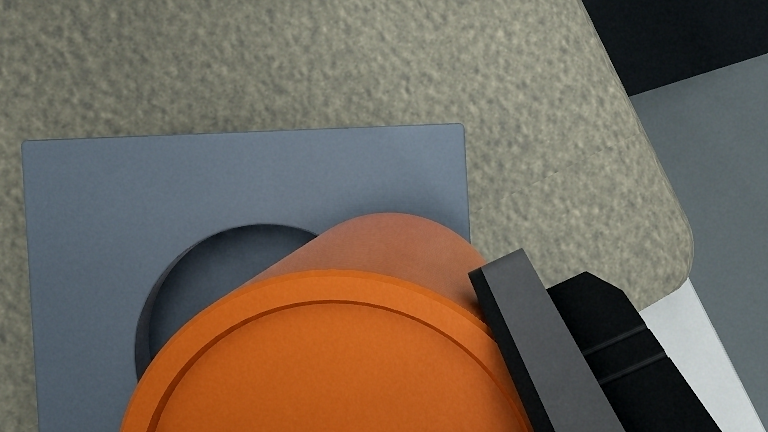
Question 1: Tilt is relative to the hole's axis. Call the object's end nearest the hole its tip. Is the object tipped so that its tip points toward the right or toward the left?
Its tip points toward the right.
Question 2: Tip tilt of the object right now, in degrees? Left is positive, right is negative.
-14°
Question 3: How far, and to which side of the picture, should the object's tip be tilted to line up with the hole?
14° to the left
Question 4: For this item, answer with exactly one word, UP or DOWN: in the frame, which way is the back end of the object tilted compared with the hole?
DOWN
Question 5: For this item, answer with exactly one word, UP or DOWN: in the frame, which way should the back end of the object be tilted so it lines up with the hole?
UP
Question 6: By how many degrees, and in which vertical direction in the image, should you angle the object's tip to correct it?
4° down
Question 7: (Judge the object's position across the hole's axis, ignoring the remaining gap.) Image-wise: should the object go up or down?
Down
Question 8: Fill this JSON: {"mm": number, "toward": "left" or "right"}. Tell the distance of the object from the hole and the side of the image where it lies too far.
{"mm": 25.6, "toward": "right"}
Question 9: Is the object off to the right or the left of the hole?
It's off to the right.
